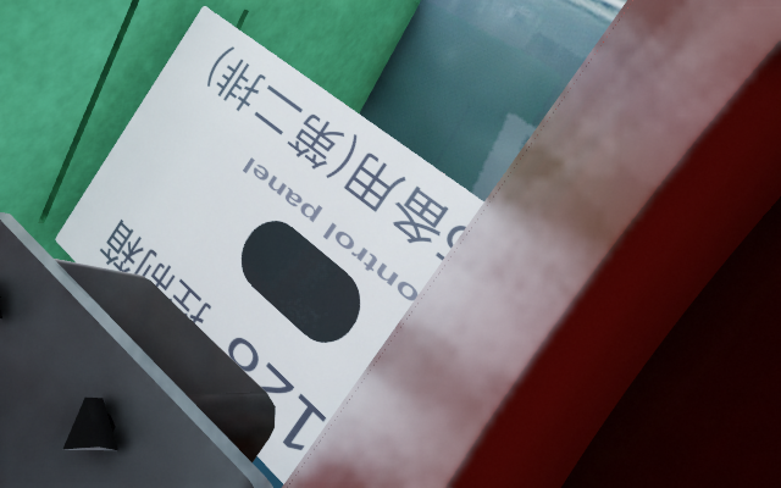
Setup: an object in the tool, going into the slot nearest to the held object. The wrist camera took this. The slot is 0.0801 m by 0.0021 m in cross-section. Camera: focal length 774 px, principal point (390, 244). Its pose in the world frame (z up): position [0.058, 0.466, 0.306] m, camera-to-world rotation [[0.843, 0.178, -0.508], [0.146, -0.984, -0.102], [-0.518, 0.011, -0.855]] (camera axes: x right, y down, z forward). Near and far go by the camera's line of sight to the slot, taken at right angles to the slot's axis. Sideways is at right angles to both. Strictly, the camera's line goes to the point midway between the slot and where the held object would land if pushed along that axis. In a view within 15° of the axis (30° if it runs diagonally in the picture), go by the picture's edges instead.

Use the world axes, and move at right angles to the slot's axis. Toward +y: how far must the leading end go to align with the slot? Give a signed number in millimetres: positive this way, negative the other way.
0

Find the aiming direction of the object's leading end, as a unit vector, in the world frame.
[-0.92, 0.40, -0.01]

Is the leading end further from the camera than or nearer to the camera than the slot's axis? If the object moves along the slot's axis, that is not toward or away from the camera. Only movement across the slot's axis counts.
further

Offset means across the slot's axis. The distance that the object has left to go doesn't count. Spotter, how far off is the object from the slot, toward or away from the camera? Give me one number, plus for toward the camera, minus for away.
-5 mm

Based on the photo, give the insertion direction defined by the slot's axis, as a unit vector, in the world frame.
[-0.91, 0.42, 0.00]

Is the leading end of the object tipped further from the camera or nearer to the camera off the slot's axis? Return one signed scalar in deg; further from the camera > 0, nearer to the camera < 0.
1

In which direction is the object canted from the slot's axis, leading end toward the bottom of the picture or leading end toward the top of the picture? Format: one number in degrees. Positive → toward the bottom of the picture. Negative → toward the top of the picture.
1

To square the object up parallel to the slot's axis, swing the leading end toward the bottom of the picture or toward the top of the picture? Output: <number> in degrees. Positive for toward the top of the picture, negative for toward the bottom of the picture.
1

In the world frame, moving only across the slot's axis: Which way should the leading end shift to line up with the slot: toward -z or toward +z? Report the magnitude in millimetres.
6 mm +z

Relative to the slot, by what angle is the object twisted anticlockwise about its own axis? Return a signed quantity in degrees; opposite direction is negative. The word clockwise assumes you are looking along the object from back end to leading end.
-12
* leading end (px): (128, 124)
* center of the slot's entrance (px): (91, 105)
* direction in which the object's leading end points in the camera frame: [-0.71, -0.56, 0.43]
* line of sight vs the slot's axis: 43°
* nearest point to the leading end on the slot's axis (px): (110, 123)
